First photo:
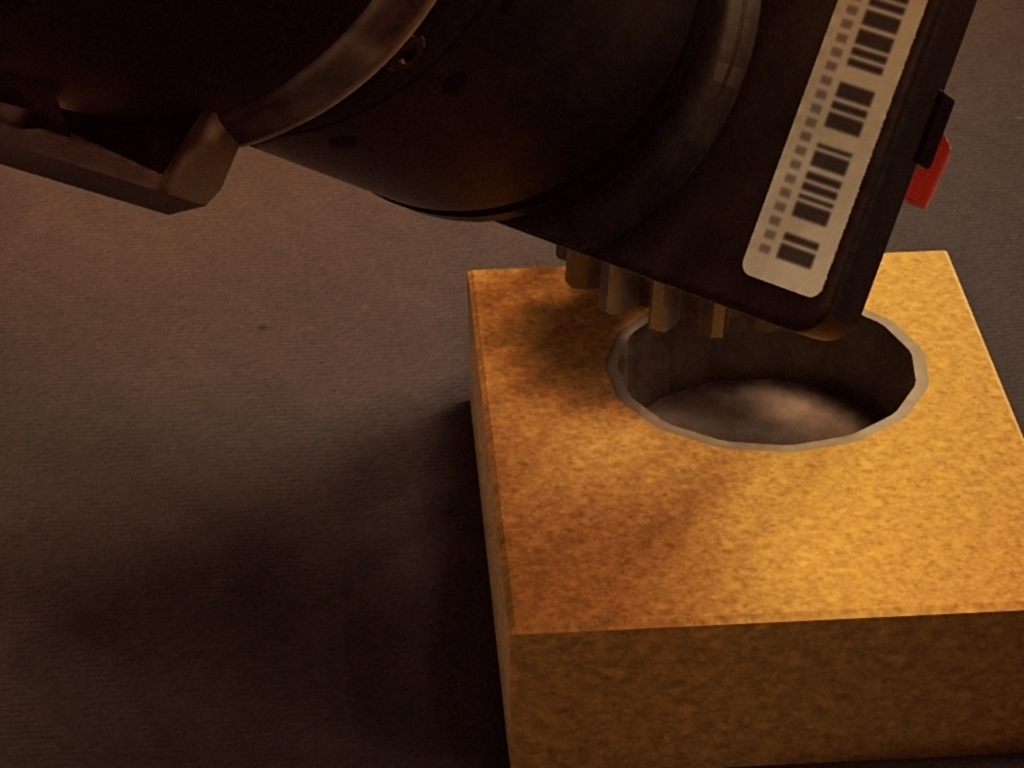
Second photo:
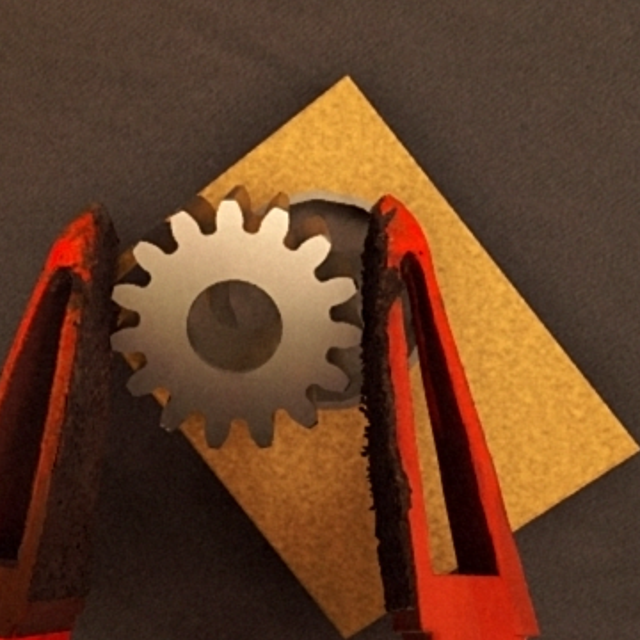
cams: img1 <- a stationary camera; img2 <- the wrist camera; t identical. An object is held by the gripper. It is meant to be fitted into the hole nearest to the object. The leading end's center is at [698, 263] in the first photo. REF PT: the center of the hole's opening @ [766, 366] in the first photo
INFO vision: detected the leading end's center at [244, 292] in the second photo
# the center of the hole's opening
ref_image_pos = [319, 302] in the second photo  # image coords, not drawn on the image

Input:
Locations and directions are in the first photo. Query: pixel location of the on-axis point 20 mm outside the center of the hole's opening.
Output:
[771, 246]

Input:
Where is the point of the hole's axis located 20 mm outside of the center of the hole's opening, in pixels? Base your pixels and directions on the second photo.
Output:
[316, 328]

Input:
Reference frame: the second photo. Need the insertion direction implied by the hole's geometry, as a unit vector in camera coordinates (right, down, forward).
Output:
[0.12, -0.10, 0.99]

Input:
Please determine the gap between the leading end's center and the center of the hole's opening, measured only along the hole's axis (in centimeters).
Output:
1.09

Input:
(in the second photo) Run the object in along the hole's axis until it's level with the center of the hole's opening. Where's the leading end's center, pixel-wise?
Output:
[251, 280]

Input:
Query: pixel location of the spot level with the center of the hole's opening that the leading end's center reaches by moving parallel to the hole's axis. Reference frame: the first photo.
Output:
[697, 327]

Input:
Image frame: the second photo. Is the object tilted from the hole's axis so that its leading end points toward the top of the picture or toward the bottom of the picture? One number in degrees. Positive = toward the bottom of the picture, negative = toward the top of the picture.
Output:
0

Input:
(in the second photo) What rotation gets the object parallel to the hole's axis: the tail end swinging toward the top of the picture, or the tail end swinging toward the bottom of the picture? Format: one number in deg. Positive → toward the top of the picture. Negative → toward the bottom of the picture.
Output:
0

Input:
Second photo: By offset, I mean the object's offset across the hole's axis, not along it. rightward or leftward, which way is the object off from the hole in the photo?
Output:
leftward

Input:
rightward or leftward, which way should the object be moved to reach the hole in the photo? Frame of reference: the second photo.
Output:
rightward

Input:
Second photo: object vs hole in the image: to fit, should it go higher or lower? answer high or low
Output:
low

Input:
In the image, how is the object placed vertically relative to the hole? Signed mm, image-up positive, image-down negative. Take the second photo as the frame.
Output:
+4.2 mm

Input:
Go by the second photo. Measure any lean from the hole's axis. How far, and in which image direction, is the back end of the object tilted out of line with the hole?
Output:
4° to the right

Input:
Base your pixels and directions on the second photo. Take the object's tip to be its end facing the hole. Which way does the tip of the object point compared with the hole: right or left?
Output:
Left
